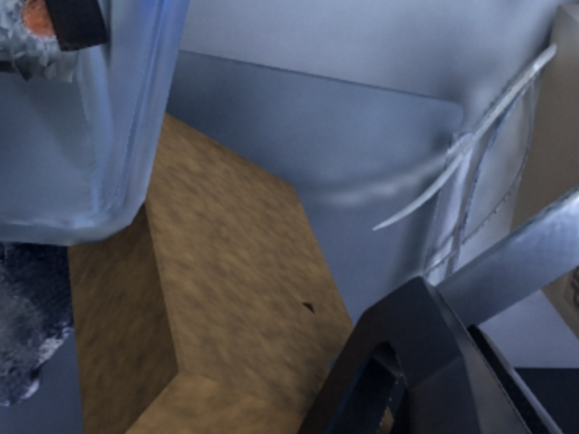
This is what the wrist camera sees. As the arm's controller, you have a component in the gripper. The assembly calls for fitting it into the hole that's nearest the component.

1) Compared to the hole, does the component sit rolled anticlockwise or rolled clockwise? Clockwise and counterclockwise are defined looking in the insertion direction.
clockwise

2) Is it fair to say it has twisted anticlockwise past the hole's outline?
No

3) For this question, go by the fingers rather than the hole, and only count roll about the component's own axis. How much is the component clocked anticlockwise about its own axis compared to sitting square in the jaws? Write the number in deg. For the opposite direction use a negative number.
0

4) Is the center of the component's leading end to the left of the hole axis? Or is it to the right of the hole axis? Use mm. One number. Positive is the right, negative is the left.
-1.5

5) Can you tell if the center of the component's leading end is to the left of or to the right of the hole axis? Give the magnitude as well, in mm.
left, 1.5 mm

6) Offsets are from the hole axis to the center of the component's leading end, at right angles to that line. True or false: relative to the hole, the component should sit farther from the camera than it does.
False

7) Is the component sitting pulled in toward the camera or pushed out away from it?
Pushed out away from the camera, 2.4 mm.

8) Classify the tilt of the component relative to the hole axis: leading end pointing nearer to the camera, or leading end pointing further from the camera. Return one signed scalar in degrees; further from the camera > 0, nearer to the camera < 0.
+8

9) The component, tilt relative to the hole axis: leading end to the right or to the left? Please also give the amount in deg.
left, 13 deg

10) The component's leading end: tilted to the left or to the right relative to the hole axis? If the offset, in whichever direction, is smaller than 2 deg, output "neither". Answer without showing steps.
left
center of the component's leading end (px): (344, 378)
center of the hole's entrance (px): (342, 392)
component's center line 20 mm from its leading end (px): (429, 324)
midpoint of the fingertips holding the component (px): (424, 324)
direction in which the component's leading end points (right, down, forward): [-0.78, 0.54, 0.32]
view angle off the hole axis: 66 deg
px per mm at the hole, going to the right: 5.6
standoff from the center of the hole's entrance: 1.1 mm
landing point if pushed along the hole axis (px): (340, 383)
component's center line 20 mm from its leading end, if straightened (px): (416, 300)
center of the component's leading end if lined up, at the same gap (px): (346, 388)
